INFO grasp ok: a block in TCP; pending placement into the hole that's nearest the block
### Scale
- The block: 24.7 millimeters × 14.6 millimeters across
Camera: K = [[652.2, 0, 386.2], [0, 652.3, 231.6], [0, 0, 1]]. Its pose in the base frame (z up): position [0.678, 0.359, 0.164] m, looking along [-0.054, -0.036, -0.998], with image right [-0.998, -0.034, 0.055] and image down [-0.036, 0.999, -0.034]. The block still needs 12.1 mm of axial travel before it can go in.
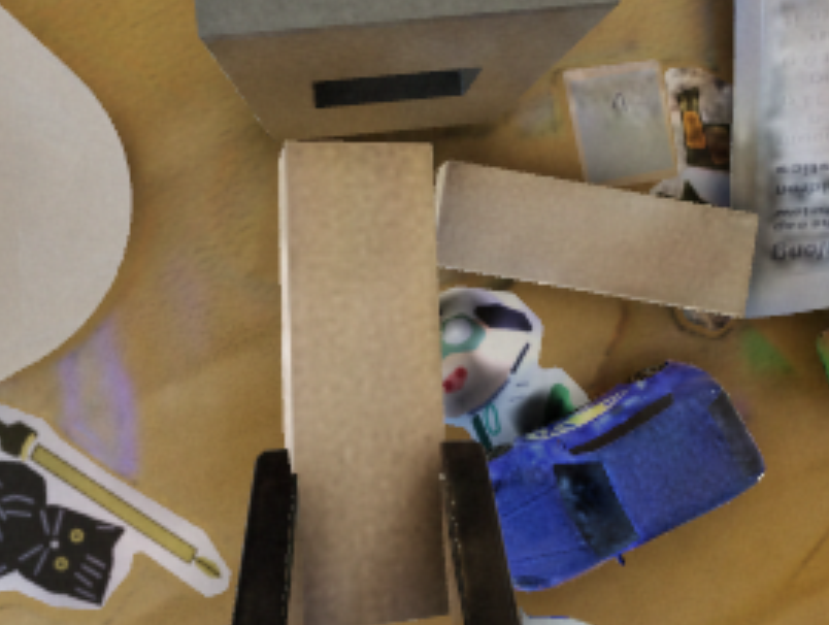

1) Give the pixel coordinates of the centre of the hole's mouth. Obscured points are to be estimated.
(393, 89)
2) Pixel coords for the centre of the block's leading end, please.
(352, 151)
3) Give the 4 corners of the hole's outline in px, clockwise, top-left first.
(307, 82), (484, 66), (464, 95), (314, 108)
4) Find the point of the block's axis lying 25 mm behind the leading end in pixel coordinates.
(357, 295)
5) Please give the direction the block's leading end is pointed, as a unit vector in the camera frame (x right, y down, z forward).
[-0.04, -1.00, 0.09]
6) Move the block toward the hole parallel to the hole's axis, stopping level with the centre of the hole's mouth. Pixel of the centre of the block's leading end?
(345, 82)
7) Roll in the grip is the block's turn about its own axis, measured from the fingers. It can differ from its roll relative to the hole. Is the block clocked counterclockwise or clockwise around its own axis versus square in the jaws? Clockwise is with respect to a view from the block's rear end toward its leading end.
clockwise
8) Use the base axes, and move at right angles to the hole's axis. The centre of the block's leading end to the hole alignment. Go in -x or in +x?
-x
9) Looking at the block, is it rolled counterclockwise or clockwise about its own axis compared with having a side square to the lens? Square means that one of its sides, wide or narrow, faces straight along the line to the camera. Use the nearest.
clockwise
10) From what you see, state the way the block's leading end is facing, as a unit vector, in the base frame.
[0.07, -1.00, -0.06]
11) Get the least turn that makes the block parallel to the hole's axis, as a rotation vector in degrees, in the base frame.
[-3, 0, 4]
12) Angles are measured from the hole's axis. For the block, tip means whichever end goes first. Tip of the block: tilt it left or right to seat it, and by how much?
Left by 4°
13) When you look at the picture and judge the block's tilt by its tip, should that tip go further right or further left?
The tip should go further left.
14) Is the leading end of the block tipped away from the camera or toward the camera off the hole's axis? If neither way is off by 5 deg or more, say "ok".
ok
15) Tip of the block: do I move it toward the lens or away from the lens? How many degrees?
Toward the lens, 4°
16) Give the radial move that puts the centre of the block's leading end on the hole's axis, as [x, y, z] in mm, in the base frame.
[-8.7, -1.2, -7.9]
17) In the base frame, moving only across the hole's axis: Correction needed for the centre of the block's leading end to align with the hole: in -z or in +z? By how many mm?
Hard to tell from this view: probably between 12.0 mm -z and 2.0 mm -z. A closer look or another angle would help.
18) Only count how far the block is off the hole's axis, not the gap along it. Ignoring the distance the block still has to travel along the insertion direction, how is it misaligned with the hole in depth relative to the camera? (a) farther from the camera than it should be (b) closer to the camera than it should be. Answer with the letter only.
b
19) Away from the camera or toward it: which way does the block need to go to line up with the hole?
away
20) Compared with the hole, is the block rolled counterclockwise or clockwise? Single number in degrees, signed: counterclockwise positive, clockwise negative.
-10
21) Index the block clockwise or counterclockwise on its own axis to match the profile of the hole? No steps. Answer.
counterclockwise
